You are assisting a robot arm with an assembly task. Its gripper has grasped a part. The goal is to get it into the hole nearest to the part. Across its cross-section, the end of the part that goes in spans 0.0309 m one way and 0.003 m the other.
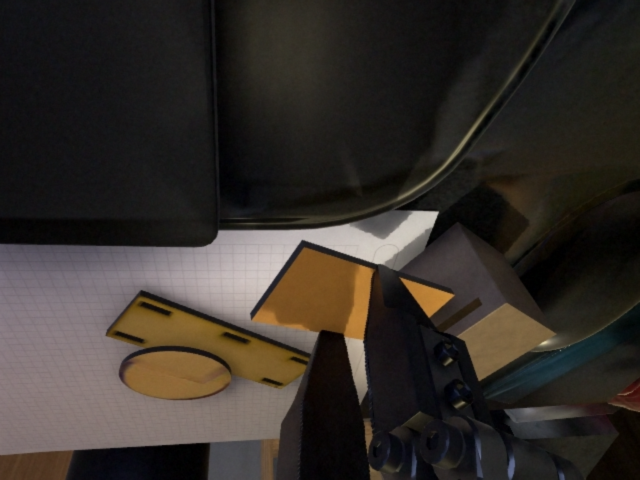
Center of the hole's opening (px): (446, 324)
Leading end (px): (424, 318)
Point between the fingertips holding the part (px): (356, 297)
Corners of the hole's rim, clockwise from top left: (414, 342), (478, 296), (482, 304), (417, 350)
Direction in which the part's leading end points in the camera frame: [0.82, 0.27, 0.51]
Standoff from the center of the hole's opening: 12.1 mm
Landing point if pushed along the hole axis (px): (444, 328)
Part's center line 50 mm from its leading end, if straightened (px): (319, 266)
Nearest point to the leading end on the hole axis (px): (426, 314)

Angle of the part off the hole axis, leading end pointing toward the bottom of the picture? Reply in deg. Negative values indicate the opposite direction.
-9

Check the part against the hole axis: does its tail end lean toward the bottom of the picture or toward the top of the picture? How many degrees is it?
Down, 9 degrees

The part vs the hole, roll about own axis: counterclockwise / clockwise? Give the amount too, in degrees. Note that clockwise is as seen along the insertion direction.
Counterclockwise, 2 degrees
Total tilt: 9 degrees
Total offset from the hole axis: 1.7 mm
